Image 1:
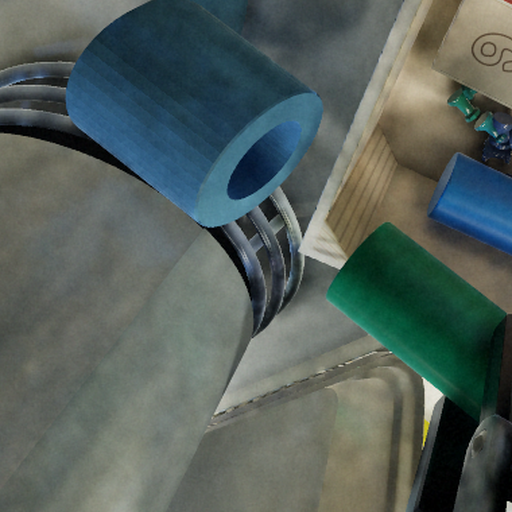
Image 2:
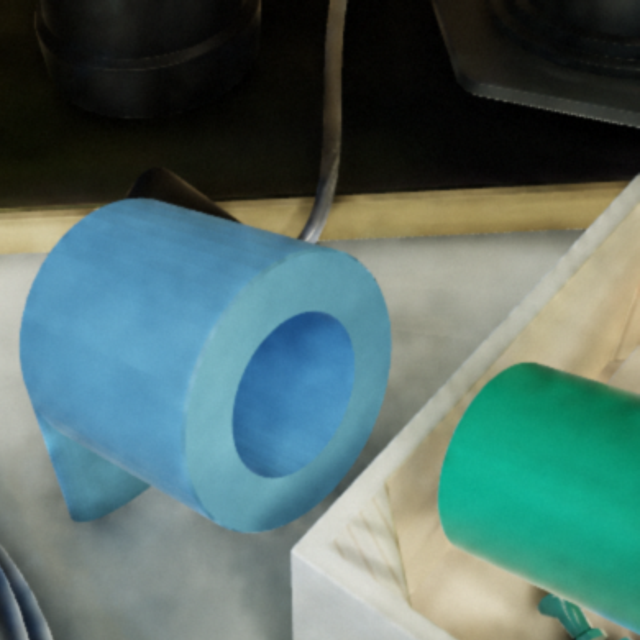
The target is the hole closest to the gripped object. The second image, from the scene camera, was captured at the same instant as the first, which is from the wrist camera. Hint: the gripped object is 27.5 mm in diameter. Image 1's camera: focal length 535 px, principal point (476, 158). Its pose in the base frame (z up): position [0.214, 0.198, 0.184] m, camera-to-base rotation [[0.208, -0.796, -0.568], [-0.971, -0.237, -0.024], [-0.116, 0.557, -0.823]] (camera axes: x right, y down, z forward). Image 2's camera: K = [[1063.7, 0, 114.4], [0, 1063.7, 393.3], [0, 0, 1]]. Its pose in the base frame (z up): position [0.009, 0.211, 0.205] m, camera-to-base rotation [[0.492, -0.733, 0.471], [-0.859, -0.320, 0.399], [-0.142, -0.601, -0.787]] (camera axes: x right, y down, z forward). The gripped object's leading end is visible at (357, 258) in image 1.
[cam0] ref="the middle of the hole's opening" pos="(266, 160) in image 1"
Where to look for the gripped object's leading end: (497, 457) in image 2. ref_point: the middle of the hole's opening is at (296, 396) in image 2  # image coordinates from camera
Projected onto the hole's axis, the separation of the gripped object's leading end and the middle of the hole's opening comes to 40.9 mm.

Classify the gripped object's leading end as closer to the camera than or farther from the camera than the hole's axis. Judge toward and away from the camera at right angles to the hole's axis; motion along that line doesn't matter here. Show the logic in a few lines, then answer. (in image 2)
Image 2: leading end at (497, 457), hole at (296, 396)
Image 1: leading end at (357, 258), hole at (266, 160)
Let g be the gap along the axis, d the offset away from image 2's camera, and s the offset downward in image 2
s ≈ -3.1 mm
In image 2 it looks 28.3 mm out along the axis: 0.79 g + 0.61 d + 0.01 s = 28.3
In image 1 it looks 6.0 mm across the axis (down is positive): -0.99 d + 0.14 s = 6.0
Solving: g = 40.9 mm, d = -6.5 mm
So: closer

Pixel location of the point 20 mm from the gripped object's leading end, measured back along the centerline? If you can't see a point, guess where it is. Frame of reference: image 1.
(412, 302)

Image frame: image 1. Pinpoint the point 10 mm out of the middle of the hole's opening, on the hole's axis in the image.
(291, 180)

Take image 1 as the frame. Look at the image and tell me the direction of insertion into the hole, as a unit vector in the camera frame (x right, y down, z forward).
[-0.80, -0.60, 0.07]

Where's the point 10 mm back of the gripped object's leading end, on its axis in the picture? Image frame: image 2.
(565, 482)

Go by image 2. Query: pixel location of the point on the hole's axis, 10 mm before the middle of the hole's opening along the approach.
(341, 415)

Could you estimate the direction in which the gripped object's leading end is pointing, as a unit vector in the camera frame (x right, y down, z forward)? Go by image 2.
[-0.61, -0.29, 0.73]

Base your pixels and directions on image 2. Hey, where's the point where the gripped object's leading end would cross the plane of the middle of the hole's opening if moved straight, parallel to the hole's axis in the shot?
(280, 369)

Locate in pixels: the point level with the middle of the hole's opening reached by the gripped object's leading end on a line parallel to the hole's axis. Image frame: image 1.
(247, 173)
